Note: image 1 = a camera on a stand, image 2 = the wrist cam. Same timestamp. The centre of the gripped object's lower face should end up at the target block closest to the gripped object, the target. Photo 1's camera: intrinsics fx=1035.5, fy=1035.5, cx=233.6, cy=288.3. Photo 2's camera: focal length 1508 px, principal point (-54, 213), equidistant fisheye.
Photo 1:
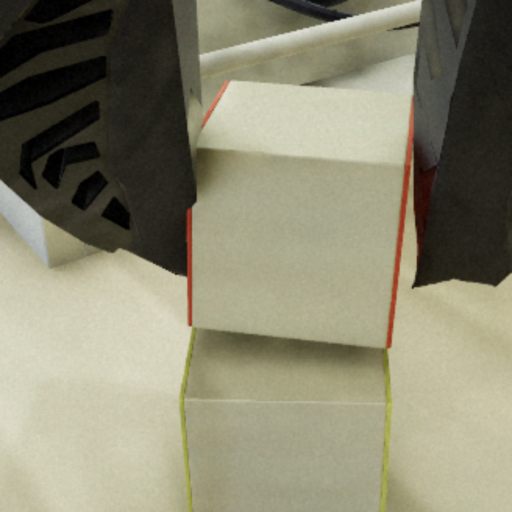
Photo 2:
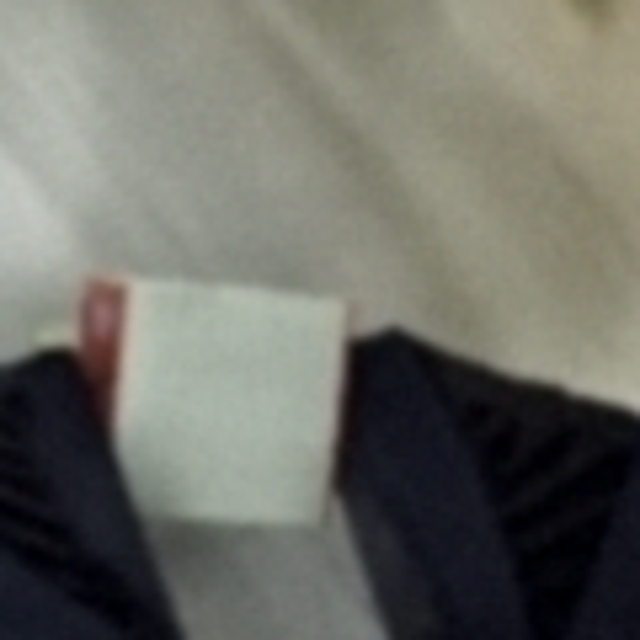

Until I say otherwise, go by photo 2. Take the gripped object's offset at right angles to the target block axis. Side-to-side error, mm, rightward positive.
2 mm

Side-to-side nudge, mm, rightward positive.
-2 mm

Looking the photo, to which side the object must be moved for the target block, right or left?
Left

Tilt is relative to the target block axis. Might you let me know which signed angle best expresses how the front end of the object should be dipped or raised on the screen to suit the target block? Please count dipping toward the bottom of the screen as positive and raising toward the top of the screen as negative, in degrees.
-4°

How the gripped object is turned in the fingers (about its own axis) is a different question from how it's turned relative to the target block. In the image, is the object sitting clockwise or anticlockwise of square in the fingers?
clockwise

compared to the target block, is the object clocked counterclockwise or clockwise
clockwise

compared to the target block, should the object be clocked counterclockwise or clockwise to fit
counterclockwise

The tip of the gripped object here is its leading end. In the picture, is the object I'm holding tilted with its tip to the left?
Yes

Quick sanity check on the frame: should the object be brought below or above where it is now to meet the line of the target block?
Below
